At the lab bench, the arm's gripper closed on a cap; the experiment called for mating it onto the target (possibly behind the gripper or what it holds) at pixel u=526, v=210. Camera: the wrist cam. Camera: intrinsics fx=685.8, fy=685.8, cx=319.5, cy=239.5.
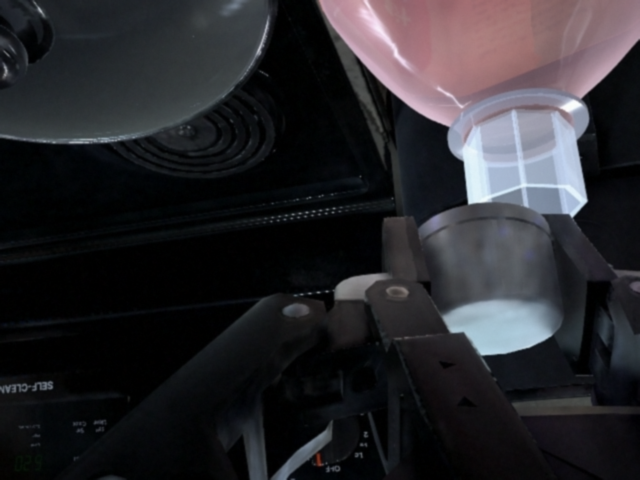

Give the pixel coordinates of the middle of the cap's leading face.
[478, 239]
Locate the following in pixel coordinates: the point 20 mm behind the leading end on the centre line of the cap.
[490, 315]
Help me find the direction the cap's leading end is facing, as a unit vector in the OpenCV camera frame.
[0.00, -0.84, 0.55]
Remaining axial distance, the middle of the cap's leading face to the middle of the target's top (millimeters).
6 mm
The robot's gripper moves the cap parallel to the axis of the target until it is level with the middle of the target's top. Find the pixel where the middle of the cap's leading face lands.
[475, 216]
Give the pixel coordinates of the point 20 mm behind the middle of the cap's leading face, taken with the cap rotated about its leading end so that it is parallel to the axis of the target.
[488, 320]
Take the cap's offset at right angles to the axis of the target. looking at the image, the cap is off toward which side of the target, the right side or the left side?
the left side
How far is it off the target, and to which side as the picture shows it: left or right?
12 mm to the left
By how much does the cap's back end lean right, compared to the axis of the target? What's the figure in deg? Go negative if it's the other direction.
+2
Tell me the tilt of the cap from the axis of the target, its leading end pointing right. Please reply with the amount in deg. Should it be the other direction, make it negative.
-2
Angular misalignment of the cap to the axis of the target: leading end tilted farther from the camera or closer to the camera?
Farther
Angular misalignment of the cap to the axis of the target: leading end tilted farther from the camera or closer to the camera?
Farther
